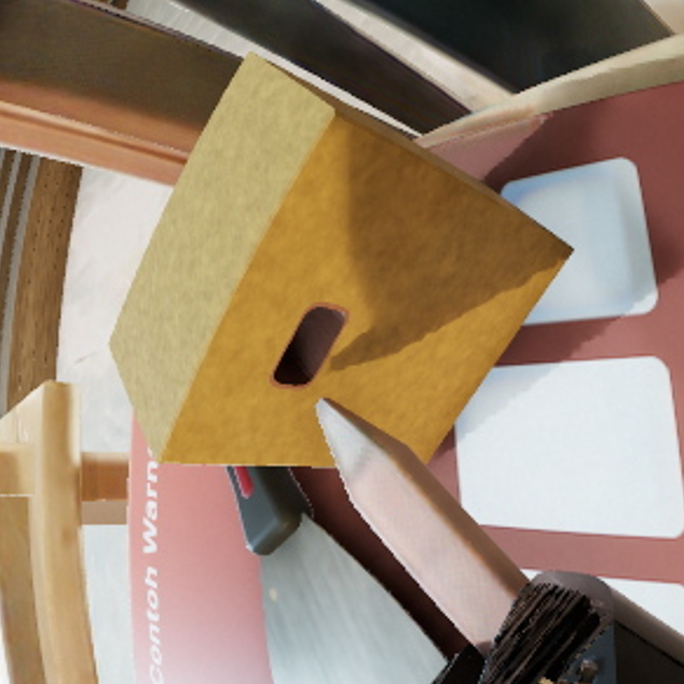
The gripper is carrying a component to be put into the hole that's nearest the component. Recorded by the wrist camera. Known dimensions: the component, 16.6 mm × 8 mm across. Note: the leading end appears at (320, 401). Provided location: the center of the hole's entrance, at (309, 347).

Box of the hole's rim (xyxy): [274, 307, 345, 385]
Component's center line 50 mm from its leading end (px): (472, 581)
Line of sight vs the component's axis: 61°
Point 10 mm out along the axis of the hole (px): (331, 376)
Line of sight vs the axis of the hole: 47°
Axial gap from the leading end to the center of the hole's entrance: 6.7 mm
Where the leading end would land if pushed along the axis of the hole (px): (305, 382)
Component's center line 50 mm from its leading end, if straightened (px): (460, 577)
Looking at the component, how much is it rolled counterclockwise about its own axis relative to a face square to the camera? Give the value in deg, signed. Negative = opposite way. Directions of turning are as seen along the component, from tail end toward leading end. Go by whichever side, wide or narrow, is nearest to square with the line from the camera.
35
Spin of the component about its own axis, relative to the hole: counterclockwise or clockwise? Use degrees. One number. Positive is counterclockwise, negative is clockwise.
2
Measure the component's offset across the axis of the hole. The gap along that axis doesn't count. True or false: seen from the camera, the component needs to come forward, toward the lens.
True
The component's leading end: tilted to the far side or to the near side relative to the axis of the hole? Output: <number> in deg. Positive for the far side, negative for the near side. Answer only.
-9
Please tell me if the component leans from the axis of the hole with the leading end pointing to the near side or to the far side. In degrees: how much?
Near side, 9°
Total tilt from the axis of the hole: 10°
